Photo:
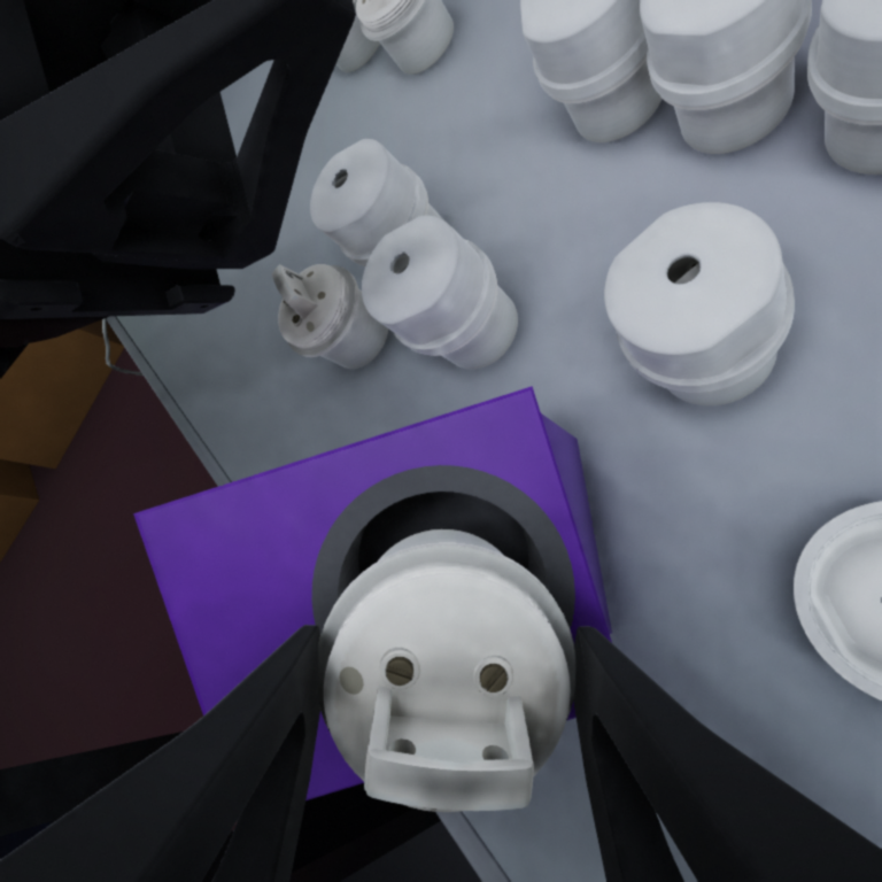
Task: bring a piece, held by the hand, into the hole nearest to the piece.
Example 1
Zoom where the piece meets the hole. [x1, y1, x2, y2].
[140, 400, 620, 880]
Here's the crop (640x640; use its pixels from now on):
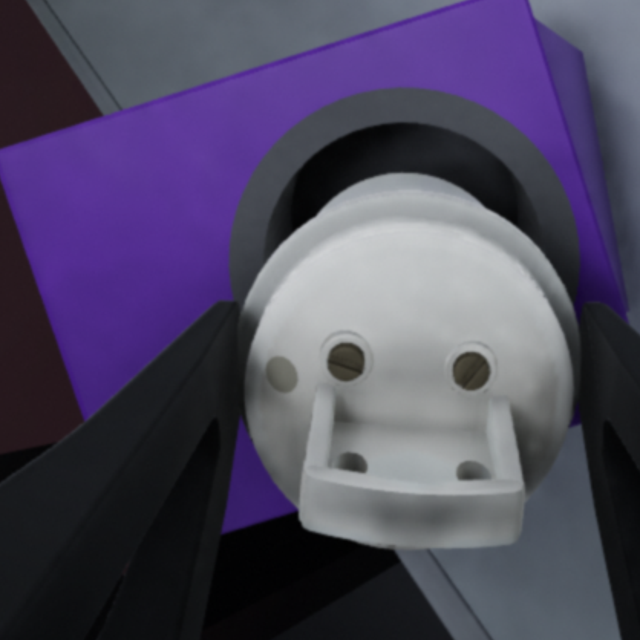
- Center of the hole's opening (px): [404, 262]
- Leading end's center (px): [403, 278]
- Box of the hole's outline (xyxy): [264, 123, 544, 399]
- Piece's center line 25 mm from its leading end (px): [407, 341]
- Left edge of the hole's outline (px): [263, 260]
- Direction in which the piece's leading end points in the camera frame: [-0.01, -0.07, 1.00]
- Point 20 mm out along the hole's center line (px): [403, 303]
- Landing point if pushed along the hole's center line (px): [403, 276]
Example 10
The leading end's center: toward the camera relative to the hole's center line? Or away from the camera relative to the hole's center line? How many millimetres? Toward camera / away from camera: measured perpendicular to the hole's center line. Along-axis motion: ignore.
Away, 2.6 mm
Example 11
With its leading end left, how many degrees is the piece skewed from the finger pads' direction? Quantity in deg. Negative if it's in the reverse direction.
1
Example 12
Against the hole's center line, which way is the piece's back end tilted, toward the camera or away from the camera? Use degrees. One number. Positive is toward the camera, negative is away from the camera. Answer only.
-1
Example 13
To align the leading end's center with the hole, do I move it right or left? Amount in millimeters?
0.0 mm
